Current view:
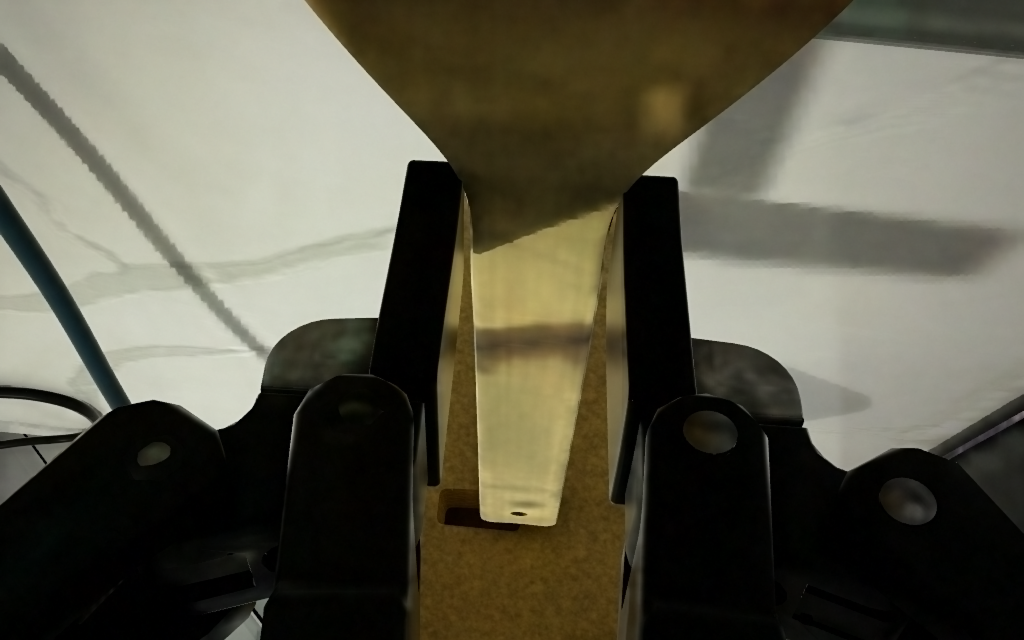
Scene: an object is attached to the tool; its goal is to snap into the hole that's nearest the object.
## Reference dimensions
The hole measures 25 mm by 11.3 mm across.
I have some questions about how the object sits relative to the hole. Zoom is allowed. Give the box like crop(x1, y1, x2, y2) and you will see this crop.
crop(330, 350, 620, 640)
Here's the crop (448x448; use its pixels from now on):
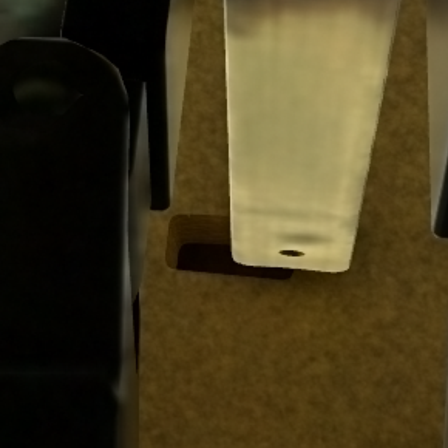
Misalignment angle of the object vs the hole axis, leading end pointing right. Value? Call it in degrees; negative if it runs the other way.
0
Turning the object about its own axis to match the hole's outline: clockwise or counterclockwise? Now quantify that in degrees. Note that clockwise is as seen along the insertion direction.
Clockwise, 1 degree
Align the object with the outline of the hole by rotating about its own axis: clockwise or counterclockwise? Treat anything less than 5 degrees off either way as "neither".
neither
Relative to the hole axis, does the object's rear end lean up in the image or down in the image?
Up
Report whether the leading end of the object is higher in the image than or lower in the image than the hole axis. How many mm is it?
Lower, 1 mm
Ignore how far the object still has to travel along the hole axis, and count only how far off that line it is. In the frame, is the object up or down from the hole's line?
It's down from the line in the frame.
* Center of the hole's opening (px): (231,245)
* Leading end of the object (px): (291,249)
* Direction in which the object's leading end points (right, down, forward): [-0.01, 0.40, 0.92]
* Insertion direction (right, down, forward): [-0.01, 0.32, 0.95]
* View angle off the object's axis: 13 degrees
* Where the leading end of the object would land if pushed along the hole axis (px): (291,251)
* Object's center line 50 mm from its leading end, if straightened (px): (295,201)
